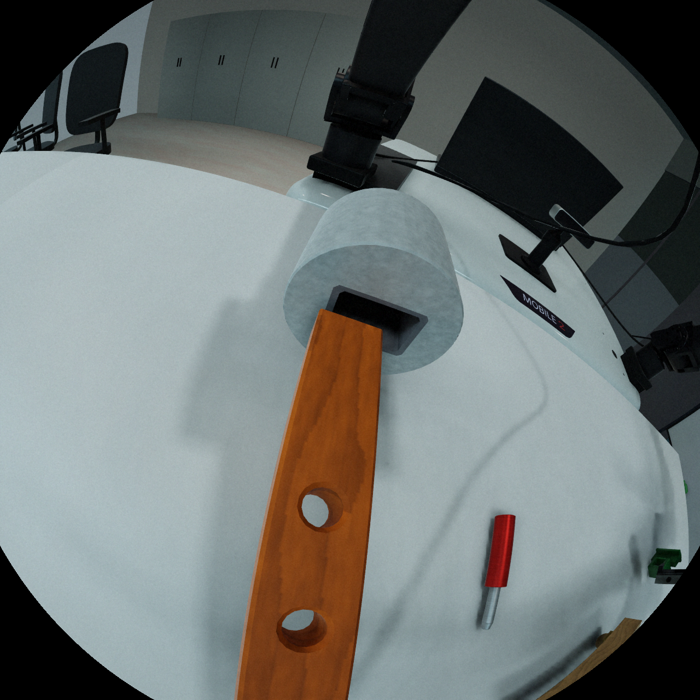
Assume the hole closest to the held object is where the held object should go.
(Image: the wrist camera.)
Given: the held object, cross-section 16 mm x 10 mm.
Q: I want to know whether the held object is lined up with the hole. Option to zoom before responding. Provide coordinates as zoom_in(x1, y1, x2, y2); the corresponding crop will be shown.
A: zoom_in(180, 210, 560, 590)
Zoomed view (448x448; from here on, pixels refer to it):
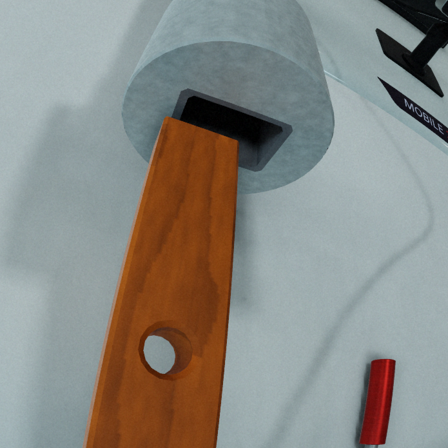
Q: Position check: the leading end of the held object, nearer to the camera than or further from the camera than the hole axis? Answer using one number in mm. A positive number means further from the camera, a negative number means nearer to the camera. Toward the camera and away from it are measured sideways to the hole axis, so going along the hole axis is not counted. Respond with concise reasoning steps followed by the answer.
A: Leading end at (195, 142), hole at (225, 134)
Gap along the axis ≈ 3.6 mm
Pushed straight in, it lands at (198, 130)
Its miss has a component of 0.1 px nearer to the camera
Scale that way ≈ 3.2 px/mm
Offset = 0.1 / 3.2 = 0.0 mm
Final answer: 0.0
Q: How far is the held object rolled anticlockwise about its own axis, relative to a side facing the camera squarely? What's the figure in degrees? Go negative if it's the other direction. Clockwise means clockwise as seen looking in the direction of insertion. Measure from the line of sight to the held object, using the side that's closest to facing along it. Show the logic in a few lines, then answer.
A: Across its leading end, its midline runs from (159, 130) to (230, 154)
Square to the camera, that would run from (158, 136) to (233, 149)
So it's rolled about 13° clockwise
Final answer: -13
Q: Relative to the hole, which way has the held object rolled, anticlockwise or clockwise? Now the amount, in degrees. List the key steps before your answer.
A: Across its leading end, its midline runs from (159, 130) to (230, 154)
Matched to the hole, that would run from (159, 131) to (231, 153)
So it's rolled about 2° clockwise
Final answer: clockwise, 2°
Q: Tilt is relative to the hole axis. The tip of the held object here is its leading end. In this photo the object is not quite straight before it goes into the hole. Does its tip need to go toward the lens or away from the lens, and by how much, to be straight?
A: Toward the lens, 3°
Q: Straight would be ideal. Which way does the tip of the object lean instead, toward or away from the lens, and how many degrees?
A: Away from the lens, 3°
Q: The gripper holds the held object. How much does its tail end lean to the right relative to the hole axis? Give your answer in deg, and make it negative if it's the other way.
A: +1
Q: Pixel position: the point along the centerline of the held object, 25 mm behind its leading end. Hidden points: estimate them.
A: (177, 250)
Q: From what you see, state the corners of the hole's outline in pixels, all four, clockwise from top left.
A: (189, 94), (285, 128), (254, 168), (171, 141)
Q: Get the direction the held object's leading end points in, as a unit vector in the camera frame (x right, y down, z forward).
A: [0.11, -0.74, 0.66]
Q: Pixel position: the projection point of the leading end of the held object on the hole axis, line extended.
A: (224, 147)
